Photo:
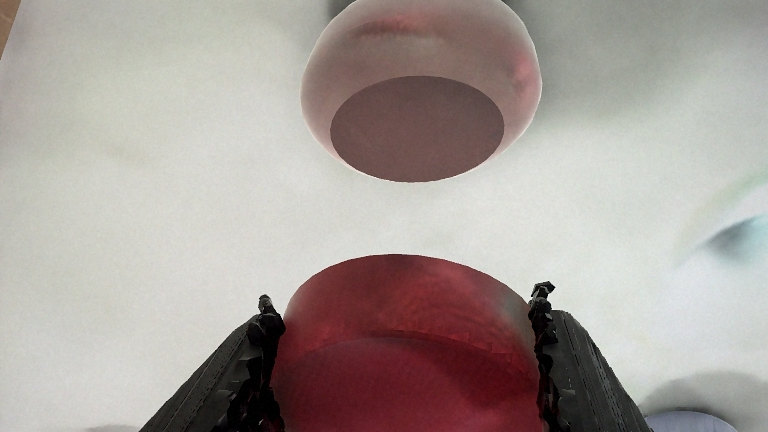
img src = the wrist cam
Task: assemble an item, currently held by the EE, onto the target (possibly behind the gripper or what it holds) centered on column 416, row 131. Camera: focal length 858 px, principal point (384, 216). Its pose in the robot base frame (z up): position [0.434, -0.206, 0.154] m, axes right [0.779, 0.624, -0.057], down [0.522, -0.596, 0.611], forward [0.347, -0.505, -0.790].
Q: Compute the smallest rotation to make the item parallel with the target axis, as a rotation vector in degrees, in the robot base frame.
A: [-2, 1, 0]

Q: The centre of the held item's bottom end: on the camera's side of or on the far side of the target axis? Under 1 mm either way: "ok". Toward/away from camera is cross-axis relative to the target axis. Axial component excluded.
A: far side

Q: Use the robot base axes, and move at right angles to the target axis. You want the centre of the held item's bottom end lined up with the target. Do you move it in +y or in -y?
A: +y

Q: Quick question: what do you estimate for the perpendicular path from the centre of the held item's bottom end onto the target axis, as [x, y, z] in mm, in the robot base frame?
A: [-6.1, 6.8, 0.0]

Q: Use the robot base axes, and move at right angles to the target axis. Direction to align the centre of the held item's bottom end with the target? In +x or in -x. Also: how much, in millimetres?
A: -x, 6 mm

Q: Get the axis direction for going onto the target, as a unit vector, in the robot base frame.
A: [0.00, 0.00, -1.00]

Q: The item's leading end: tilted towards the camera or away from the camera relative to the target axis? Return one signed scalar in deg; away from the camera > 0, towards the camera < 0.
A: -1

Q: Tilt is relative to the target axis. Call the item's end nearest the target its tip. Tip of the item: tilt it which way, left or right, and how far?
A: 2° to the left

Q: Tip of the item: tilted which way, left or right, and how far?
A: 2° to the right

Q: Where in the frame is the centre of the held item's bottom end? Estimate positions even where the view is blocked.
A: (411, 337)

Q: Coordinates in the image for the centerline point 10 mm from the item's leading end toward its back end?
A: (406, 396)

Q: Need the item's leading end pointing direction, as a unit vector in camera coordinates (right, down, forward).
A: [0.09, -0.62, 0.78]

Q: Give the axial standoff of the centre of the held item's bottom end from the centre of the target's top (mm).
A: 37 mm

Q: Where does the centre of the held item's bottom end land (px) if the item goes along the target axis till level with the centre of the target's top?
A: (418, 178)

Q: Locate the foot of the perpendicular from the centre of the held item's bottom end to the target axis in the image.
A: (409, 286)
